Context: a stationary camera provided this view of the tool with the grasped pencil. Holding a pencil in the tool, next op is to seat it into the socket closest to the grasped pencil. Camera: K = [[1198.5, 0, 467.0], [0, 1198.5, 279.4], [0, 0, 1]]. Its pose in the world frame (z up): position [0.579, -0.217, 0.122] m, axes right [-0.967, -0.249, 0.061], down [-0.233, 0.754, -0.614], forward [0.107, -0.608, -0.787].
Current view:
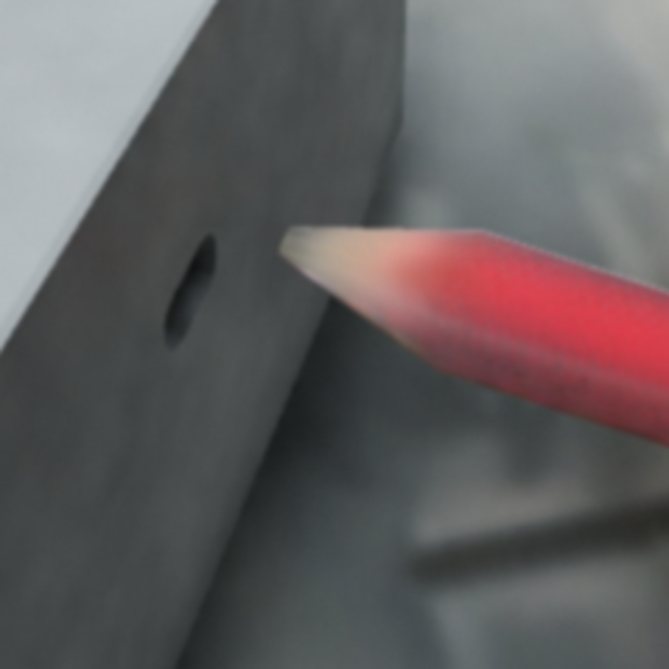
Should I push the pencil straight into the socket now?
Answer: Not yet. Swing the pencil's back end 4° toward the top of the picture and 5° nearer to the camera, pivoting on its leading end. Shift the pencil 5.8 mm toward the bottom of the picture and 1.7 mm further from the camera. Then push it straight in.
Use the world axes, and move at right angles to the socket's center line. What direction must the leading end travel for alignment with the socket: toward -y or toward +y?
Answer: +y
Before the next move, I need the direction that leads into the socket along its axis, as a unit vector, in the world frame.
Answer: [1.00, 0.00, 0.00]
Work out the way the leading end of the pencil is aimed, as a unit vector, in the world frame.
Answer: [0.99, -0.01, 0.12]
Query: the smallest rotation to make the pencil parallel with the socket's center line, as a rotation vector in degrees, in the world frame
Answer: [0, 7, 1]
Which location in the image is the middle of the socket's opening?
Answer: [191, 292]
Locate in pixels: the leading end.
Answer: [284, 241]
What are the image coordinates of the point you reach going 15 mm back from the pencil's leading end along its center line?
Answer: [460, 299]
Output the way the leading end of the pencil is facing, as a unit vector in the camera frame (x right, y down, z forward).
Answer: [-0.95, -0.31, 0.02]
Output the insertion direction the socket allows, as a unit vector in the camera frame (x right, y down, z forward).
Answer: [-0.97, -0.23, 0.11]
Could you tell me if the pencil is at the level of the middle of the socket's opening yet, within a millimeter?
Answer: no
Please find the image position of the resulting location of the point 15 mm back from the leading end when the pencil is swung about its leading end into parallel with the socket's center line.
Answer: [463, 284]
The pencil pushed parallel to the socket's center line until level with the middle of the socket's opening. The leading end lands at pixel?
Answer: [202, 221]
